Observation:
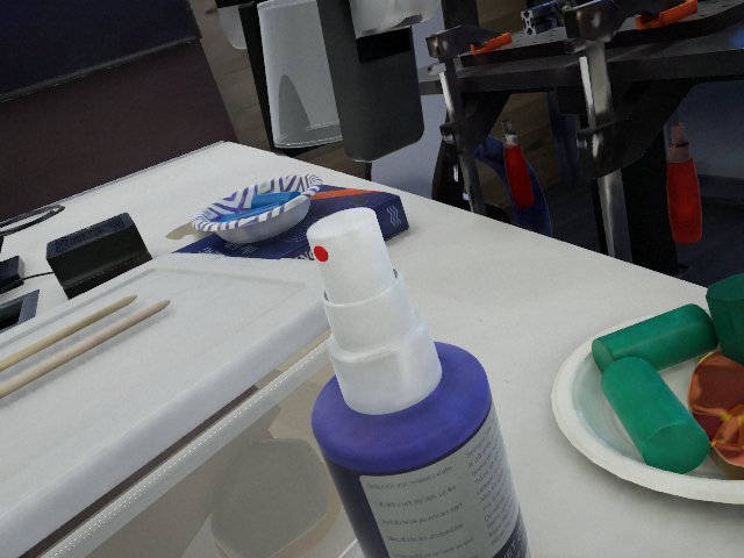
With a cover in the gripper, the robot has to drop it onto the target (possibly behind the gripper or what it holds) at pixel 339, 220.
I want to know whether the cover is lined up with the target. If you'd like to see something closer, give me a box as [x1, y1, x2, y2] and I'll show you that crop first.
[170, 0, 500, 330]
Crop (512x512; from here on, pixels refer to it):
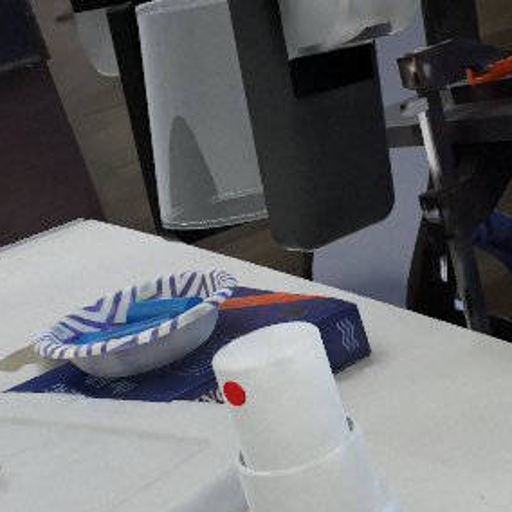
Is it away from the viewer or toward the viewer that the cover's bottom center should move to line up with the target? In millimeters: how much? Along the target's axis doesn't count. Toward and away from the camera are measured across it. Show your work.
Bottom at (241, 208), target at (263, 342)
Gap along the axis ≈ 18.7 mm
Pushed straight on, it lands at (276, 315)
Its miss has a component of 21.4 px away from the viewer
Scale that way ≈ 1.74 px/mm
Offset = 21.4 / 1.74 = 12.3 mm
So: Toward, 12.3 mm
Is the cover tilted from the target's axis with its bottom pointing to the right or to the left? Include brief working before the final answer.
Bottom at (241, 208)
30 mm back along its center line: (199, 6)
If it were straight, that would be at (177, 12)
The difference has a component of 22.6 px to the right
At about 6.75 px/mm, that's 22.6 / 6.75 = 3.3 mm
Its top leans asin(3.3 / 30) = 6° that way, so its bottom points to the left
So: Left
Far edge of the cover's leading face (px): (236, 196)
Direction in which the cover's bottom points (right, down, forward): [0.17, 0.90, 0.40]
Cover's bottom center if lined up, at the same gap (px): (225, 227)
